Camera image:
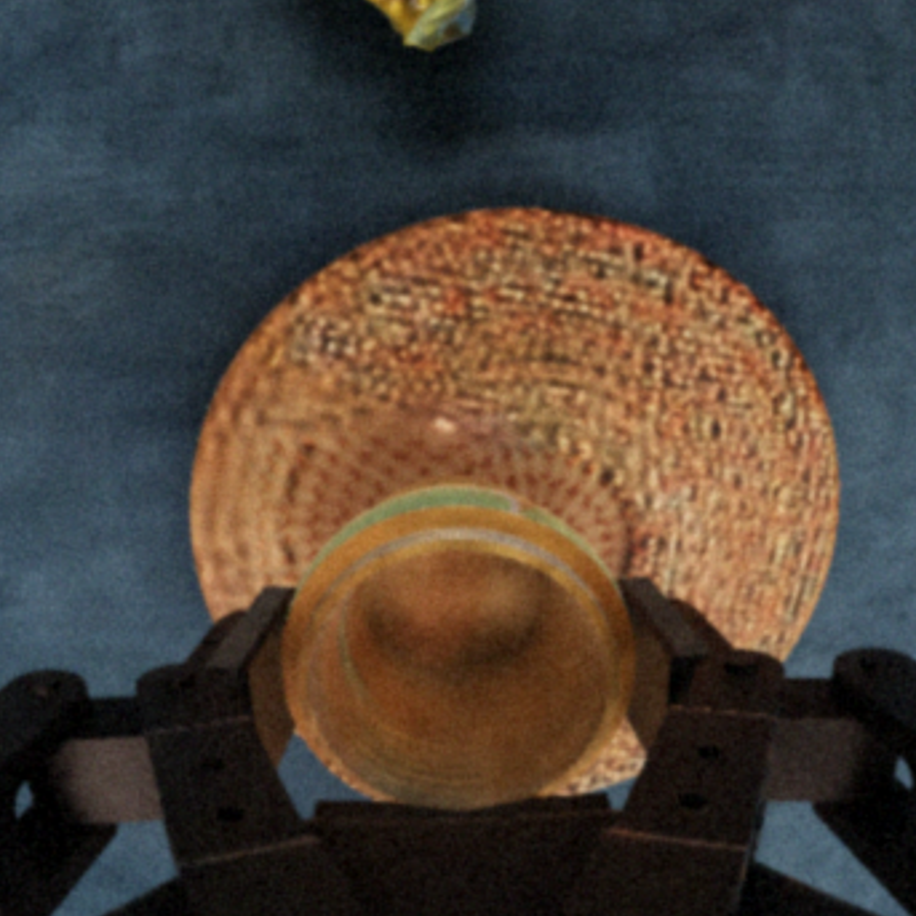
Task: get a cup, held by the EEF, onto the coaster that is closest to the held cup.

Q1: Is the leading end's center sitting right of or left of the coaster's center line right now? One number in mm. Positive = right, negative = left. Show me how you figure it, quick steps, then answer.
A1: Leading end at [455, 582], coaster at [518, 557]
Gap along the axis ≈ 9.7 mm
Pushed straight on, it lands at [455, 562]
Its miss has a component of 63.6 px left
Scale that way ≈ 4.43 px/mm
Offset = 63.6 / 4.43 = 14.4 mm
=> -14.4
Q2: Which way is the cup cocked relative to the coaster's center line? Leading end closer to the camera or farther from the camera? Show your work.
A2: If it were straight, the cup would be seen about 28° from end-on
It's seen about 20° from end-on
Its tail end leans 28 - 20 = 8° closer to the camera, so its leading end points farther from the camera
=> farther
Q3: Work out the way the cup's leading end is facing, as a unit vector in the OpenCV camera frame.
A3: [-0.05, -0.04, 1.00]
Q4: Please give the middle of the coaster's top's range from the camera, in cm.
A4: 18.8 cm
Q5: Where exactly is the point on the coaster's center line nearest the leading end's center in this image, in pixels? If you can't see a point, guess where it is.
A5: [522, 577]
